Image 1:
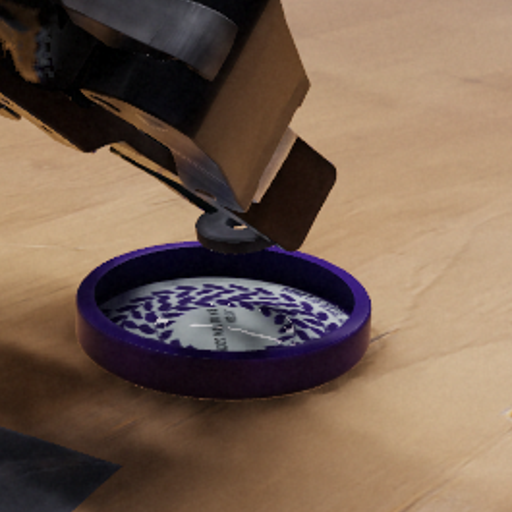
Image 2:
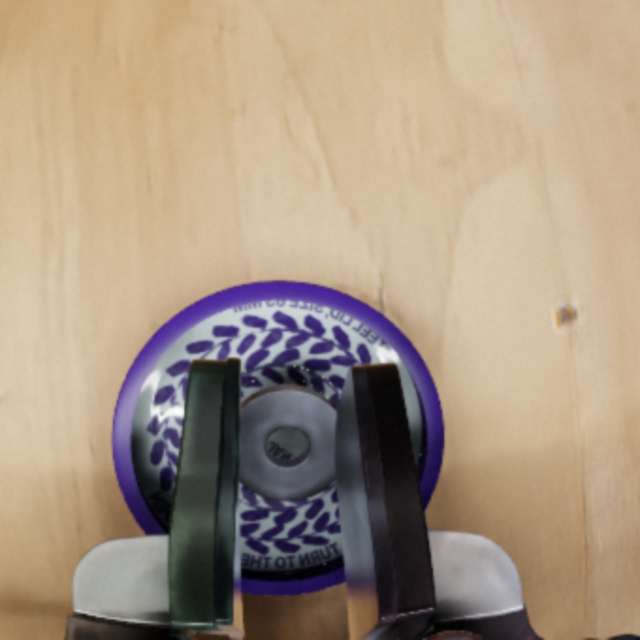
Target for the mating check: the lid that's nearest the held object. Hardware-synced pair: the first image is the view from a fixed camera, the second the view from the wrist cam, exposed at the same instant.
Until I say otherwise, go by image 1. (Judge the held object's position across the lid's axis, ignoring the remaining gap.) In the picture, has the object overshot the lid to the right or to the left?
It has overshot to the right.
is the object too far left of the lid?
no
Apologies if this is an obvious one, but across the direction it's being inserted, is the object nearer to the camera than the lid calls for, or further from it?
further
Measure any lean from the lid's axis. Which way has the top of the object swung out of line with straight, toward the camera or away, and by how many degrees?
Toward the camera, 5°
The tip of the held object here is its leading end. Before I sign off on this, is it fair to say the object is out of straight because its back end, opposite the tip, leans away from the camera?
No
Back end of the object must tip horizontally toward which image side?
Right
